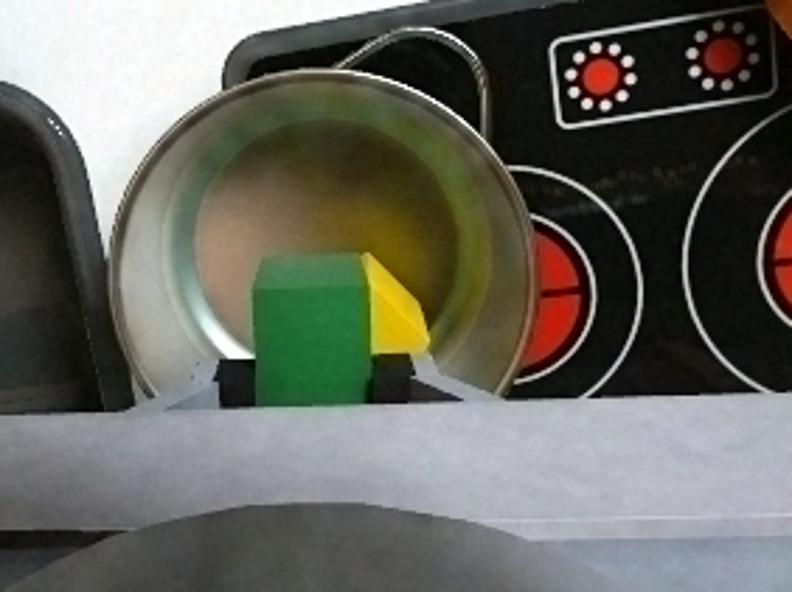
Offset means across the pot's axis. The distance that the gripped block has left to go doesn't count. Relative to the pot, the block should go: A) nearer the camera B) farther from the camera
A
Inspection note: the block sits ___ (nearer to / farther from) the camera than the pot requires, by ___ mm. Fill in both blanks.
Farther from, 7.4 mm
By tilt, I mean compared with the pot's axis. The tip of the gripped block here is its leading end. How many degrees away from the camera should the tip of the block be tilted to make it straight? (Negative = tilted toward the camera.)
-2.1°
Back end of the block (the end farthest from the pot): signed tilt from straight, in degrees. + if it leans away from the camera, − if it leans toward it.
-2.1°
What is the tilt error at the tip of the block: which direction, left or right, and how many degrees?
Left, 2.7°
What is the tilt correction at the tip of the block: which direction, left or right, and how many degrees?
Right, 2.7°
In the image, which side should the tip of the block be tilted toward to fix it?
Right
